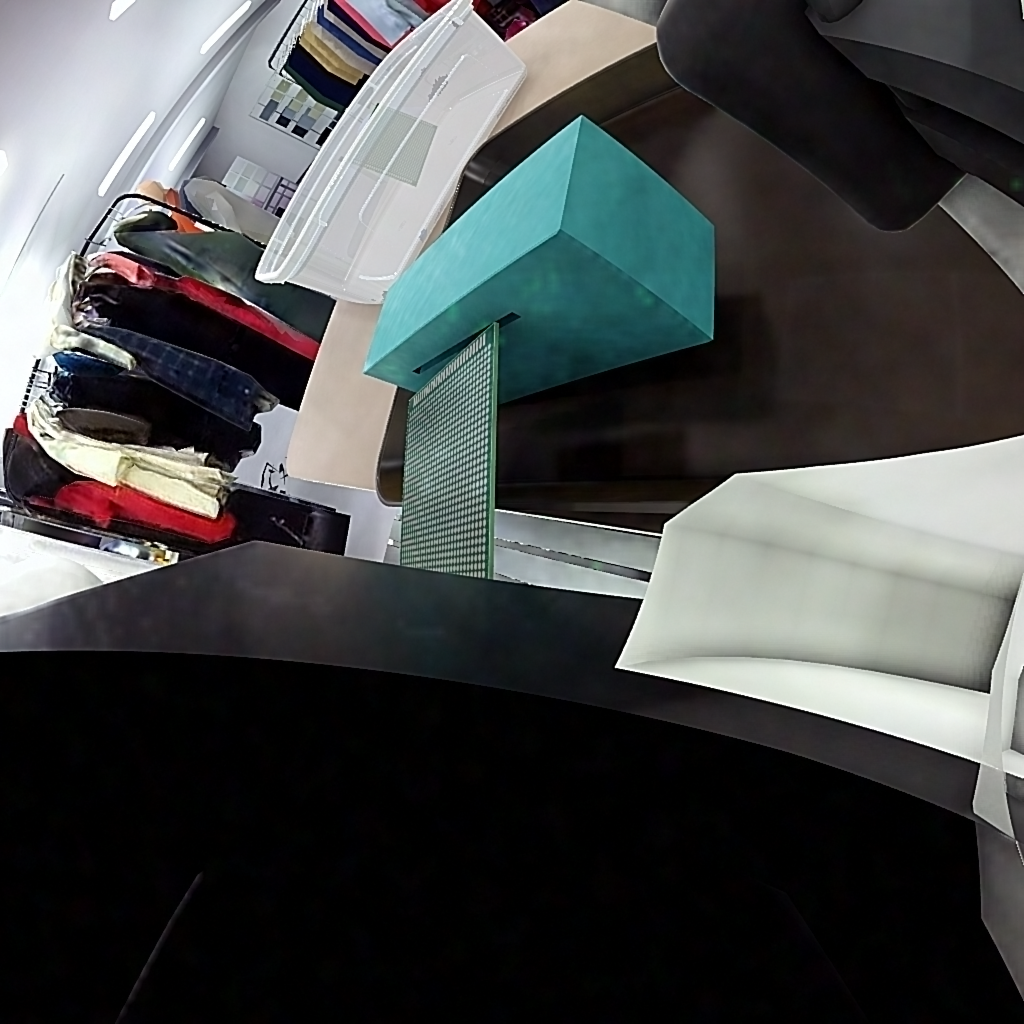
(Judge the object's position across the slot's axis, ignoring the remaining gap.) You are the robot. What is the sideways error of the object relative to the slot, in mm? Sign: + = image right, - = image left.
-2 mm

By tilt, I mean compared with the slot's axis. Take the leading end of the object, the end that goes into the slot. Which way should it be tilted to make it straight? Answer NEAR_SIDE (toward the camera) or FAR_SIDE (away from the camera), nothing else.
NEAR_SIDE

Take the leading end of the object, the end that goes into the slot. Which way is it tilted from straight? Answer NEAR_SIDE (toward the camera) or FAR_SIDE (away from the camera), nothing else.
FAR_SIDE

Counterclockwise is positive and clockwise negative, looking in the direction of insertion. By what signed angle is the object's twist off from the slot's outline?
+4°

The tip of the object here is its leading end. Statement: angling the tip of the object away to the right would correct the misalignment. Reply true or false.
true

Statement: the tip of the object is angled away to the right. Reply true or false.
false

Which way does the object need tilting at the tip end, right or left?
Right
